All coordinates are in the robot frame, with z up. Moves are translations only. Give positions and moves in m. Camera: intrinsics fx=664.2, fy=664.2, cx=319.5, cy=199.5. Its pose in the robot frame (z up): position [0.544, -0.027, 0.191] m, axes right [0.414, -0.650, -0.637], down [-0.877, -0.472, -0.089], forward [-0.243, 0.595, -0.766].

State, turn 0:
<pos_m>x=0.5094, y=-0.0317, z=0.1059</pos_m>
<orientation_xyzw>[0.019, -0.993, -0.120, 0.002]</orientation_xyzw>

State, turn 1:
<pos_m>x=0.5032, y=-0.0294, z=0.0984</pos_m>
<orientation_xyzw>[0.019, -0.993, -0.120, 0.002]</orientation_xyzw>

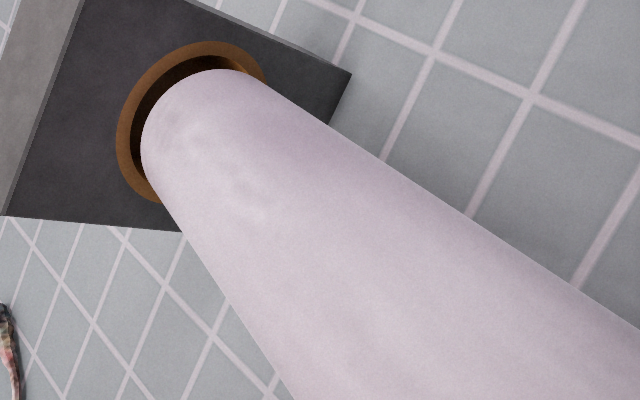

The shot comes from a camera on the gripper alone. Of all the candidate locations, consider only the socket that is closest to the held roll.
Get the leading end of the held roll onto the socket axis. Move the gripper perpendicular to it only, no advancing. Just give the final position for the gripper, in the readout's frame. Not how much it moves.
x=0.5038, y=-0.0294, z=0.0979
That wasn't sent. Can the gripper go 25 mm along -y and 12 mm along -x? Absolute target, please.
x=0.4912, y=-0.0544, z=0.0984
